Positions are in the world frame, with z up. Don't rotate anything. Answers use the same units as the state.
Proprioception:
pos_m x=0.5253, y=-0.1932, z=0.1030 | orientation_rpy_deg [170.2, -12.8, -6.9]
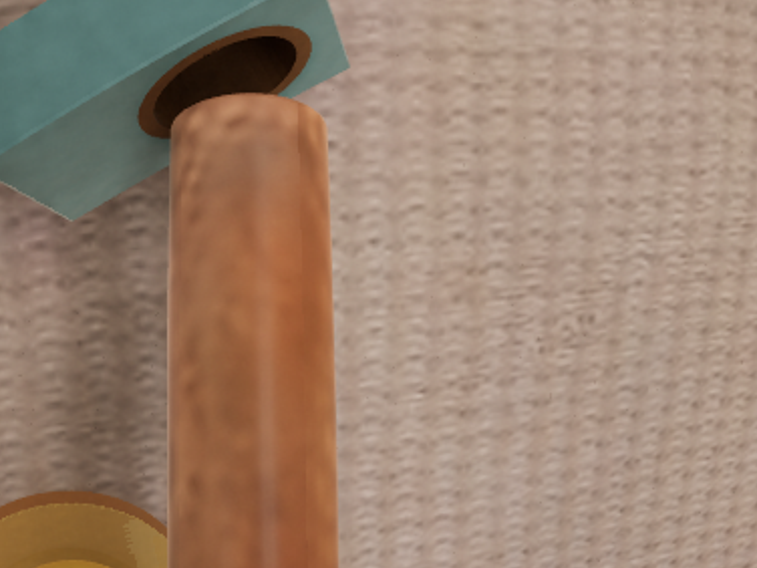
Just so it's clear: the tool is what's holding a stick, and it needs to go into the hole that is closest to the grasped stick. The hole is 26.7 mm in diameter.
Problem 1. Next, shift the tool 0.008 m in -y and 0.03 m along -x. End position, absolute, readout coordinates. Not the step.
x=0.4953, y=-0.2012, z=0.1030
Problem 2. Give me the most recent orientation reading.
[170.2, -12.8, -6.9]
